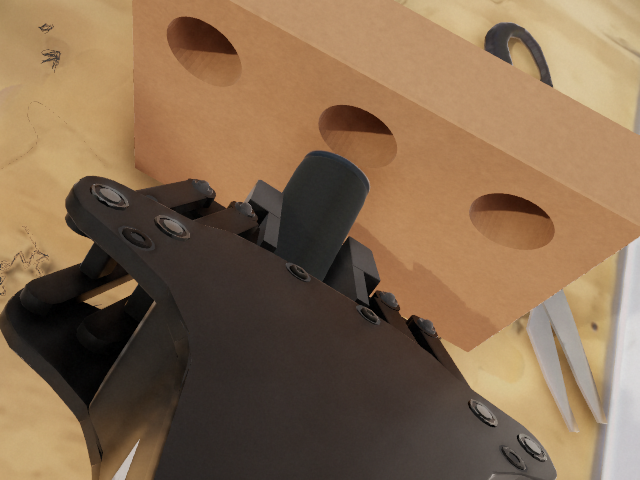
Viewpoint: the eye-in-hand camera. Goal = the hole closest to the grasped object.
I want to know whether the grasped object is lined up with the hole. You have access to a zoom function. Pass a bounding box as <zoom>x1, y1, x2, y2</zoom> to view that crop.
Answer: <zoom>250, 90, 490, 330</zoom>
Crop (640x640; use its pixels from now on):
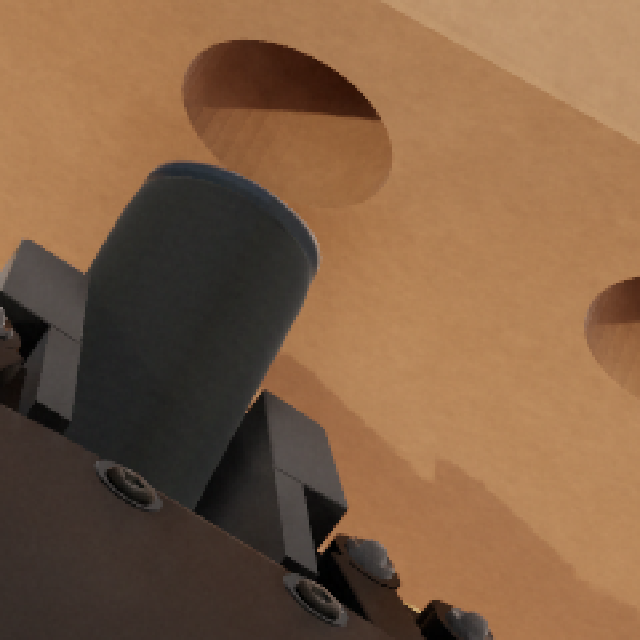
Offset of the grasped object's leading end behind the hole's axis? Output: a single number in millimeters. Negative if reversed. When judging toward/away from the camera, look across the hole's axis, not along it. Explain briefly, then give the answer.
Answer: Leading end at (233, 222), hole at (285, 127)
Gap along the axis ≈ 11.7 mm
Pushed straight in, it lands at (280, 140)
Its miss has a component of 14.0 px away from the viewer
Scale that way ≈ 5.98 px/mm
Offset = 14.0 / 5.98 = 2.3 mm
Answer: 2.3
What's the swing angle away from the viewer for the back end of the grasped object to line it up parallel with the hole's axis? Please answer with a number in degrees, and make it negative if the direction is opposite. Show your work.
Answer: If it were straight, the grasped object would be seen about 56° from end-on
It's seen about 64° from end-on
Its back end leans 64 - 56 = 8° away from the viewer, so its leading end points toward the viewer
Answer: -8
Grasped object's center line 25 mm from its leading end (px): (117, 427)
